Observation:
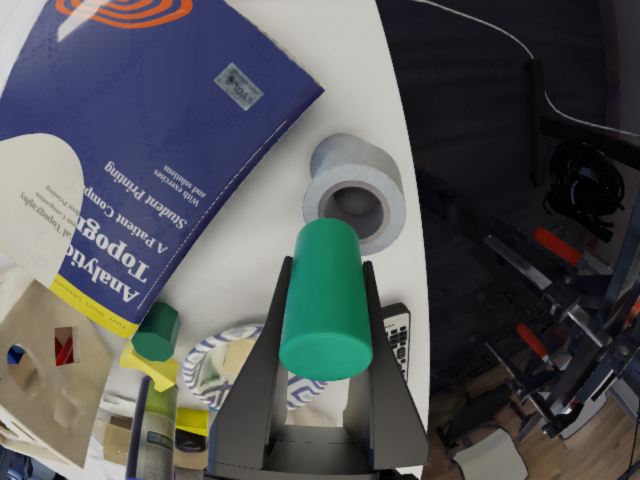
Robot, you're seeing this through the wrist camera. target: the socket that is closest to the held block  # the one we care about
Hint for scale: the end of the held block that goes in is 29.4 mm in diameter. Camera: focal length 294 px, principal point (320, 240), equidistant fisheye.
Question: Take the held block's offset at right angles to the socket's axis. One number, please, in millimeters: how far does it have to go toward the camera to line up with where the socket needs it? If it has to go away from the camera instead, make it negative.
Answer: +6 mm

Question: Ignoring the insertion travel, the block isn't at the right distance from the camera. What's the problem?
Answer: It's too far from the camera.

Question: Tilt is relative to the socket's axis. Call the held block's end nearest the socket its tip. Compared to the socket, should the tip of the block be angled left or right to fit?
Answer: Right.
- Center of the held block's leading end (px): (327, 244)
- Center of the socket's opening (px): (353, 214)
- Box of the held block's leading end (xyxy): [295, 216, 358, 268]
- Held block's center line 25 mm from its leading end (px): (327, 281)
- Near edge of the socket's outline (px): (360, 187)
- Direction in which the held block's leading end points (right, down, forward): [0.02, -0.57, 0.82]
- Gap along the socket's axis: 22 mm
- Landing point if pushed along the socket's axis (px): (334, 220)
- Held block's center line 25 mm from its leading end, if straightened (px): (316, 279)
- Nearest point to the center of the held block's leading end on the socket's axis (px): (349, 238)
